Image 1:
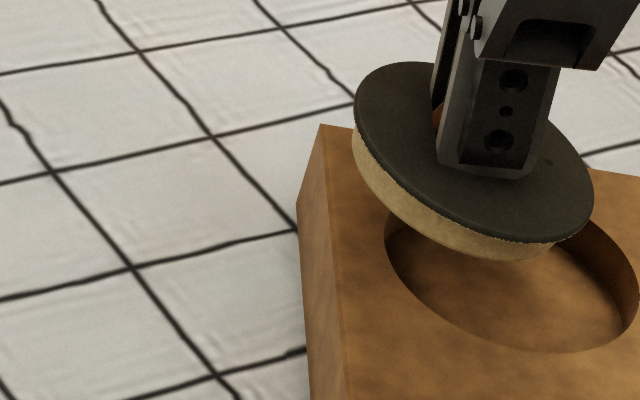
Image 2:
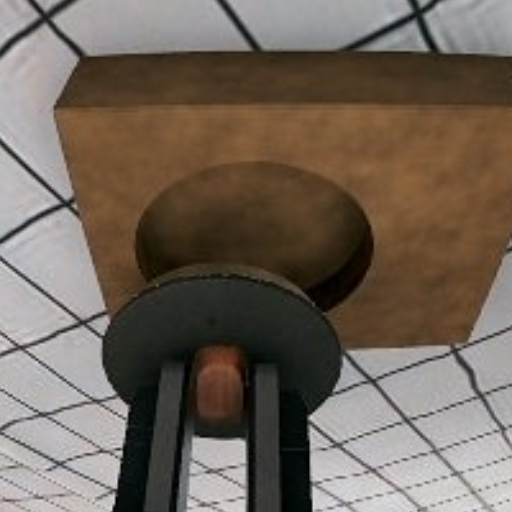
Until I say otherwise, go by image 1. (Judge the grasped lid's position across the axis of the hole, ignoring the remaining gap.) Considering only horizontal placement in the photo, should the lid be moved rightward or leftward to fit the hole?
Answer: It should be moved rightward.
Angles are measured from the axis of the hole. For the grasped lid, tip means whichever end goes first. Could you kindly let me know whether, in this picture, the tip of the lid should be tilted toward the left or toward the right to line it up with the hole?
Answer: The tip should be tilted toward the right.
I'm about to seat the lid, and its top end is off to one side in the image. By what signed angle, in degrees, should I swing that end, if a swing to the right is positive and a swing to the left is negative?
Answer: -9.2°
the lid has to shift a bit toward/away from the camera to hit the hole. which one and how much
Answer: toward, 2.2 mm
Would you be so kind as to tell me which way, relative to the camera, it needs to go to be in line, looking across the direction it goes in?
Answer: Toward the camera
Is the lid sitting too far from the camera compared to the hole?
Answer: Yes
